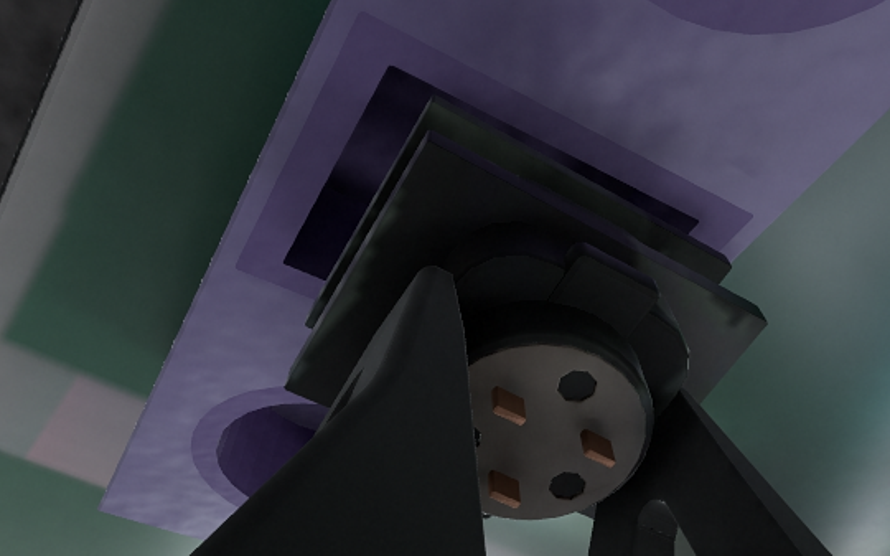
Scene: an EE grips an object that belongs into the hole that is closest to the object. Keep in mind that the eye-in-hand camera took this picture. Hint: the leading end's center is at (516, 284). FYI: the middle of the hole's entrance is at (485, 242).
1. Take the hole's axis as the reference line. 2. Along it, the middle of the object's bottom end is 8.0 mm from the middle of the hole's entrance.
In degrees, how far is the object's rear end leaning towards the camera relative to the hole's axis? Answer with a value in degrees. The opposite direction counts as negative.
14
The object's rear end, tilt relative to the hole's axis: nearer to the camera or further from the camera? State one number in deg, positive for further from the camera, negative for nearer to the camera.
-14
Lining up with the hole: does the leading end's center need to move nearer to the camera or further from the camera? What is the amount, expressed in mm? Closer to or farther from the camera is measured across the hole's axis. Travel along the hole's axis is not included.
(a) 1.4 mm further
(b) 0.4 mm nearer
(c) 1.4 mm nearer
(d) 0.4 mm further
c
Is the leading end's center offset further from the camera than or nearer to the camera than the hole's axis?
further
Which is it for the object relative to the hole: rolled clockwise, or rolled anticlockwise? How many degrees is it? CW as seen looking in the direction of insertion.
clockwise, 1°
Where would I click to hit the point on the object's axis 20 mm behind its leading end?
(525, 359)
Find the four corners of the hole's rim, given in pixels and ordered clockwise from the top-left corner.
(389, 63), (700, 221), (555, 373), (281, 263)
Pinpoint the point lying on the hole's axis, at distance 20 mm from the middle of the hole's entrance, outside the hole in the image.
(479, 333)
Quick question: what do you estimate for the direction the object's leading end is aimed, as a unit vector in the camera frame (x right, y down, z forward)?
[-0.05, -0.43, 0.90]
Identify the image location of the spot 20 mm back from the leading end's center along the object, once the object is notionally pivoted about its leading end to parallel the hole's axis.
(514, 385)
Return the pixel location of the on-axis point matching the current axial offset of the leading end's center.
(483, 276)
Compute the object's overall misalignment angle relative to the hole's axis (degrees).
14°
